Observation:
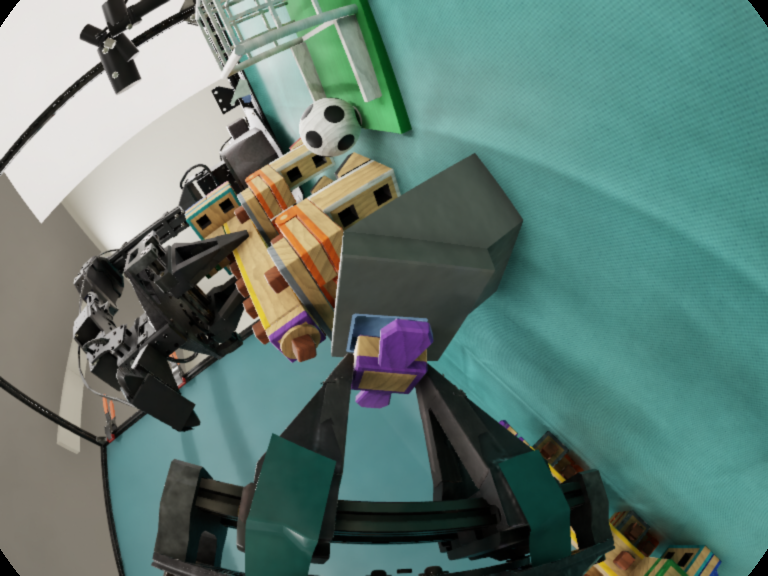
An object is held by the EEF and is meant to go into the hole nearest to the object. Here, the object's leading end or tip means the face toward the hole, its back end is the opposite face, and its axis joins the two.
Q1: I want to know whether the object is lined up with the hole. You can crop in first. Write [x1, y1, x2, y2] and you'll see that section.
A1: [300, 250, 460, 410]
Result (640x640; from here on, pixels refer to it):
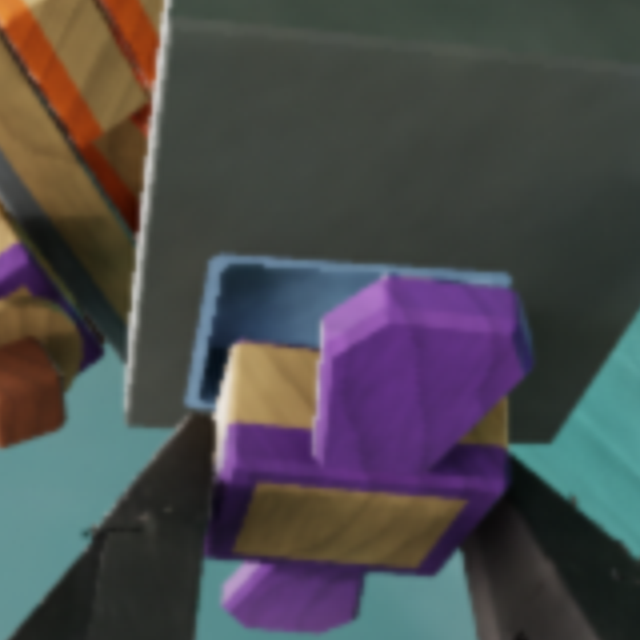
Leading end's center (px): (345, 409)
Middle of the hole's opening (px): (338, 346)
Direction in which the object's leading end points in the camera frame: [0.02, -0.79, 0.61]
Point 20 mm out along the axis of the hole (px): (346, 482)
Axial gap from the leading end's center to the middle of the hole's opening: 13.1 mm
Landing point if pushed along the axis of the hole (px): (340, 320)
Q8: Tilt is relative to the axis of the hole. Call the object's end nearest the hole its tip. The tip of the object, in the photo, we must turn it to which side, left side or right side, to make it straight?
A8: left
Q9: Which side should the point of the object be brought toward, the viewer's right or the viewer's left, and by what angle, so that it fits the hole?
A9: The viewer's left, 4°
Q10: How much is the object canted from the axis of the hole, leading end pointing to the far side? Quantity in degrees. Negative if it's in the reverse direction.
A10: -3
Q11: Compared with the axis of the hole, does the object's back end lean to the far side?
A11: Yes
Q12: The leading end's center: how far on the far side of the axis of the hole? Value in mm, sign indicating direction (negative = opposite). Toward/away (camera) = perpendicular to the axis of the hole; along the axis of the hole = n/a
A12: -6.4
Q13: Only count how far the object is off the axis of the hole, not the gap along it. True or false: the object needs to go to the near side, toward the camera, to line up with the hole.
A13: False
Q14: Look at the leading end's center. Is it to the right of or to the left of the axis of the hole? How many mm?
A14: 0.5 mm right
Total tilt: 5 degrees
